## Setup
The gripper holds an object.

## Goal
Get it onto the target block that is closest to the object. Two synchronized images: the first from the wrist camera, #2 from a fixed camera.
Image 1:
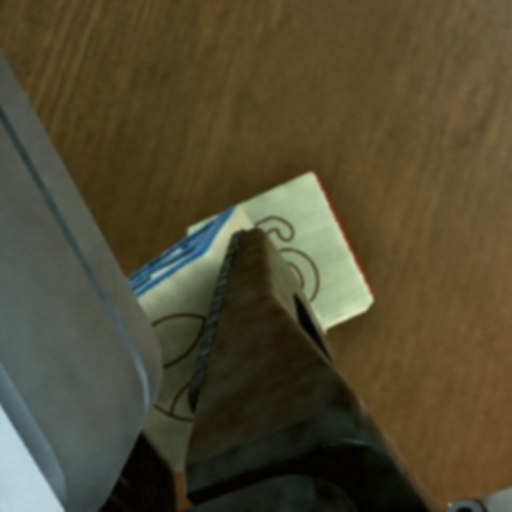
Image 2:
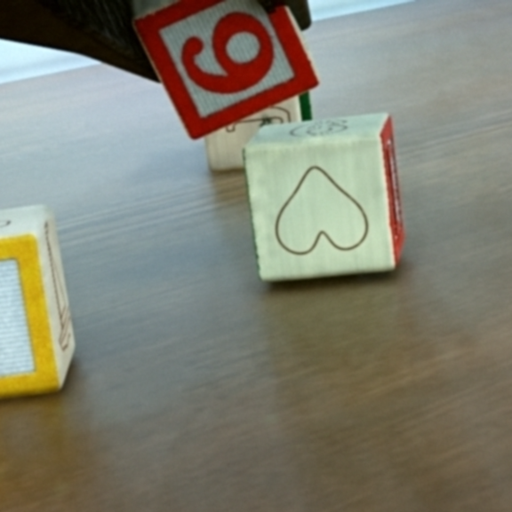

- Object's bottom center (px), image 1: (222, 305)
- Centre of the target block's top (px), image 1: (278, 264)
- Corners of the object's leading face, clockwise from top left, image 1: (116, 284), (238, 200), (330, 327), (207, 402)
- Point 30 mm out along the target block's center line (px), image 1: (269, 247)
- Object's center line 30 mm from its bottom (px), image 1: (189, 368)
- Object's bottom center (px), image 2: (249, 88)
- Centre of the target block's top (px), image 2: (318, 128)
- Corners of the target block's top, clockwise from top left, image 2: (259, 125), (390, 111), (381, 131), (240, 146)
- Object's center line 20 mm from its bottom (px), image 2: (212, 8)
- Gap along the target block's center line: 1.1 cm
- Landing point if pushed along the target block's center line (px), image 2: (256, 137)
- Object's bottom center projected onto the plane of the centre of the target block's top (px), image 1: (227, 308)

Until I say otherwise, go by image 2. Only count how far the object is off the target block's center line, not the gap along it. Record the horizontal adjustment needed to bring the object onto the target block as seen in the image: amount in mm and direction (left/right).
14 mm right

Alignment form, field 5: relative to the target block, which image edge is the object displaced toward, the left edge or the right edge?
Left edge

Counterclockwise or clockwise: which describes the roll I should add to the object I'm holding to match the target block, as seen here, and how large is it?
Clockwise, 9°.

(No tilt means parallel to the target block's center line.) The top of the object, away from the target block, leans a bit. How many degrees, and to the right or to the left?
16° to the left

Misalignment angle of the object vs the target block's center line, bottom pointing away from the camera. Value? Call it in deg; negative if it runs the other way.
+18

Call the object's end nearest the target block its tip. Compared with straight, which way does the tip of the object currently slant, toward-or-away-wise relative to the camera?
Away from the camera

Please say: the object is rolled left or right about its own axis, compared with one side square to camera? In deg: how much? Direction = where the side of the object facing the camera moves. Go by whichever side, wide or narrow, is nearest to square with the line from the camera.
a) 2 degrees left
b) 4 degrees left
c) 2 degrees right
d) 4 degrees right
b

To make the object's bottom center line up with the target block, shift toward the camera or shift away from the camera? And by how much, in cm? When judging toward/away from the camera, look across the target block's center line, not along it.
Away, 0.2 cm

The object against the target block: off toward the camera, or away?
toward the camera

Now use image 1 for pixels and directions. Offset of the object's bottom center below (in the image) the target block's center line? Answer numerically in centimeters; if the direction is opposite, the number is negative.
+0.9

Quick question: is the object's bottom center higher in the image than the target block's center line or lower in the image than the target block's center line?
Lower
